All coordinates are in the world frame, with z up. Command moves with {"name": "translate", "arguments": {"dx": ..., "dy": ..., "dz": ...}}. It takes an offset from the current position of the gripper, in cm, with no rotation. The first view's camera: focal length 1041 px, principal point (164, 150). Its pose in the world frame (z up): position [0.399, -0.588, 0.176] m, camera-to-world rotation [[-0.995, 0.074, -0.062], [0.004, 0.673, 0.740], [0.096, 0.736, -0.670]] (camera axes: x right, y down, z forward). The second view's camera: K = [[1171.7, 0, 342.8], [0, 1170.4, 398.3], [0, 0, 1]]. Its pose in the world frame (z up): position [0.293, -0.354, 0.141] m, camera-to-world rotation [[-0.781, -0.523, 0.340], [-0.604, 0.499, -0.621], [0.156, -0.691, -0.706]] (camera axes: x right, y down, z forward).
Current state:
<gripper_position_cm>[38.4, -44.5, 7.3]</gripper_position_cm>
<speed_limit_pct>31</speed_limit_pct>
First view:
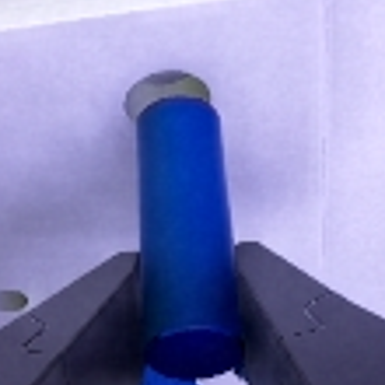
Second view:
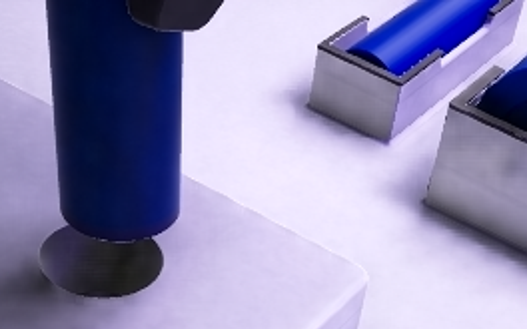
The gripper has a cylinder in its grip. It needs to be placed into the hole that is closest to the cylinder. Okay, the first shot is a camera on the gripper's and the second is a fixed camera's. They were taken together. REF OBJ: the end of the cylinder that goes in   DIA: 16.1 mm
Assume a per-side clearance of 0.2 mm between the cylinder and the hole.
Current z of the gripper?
7.3
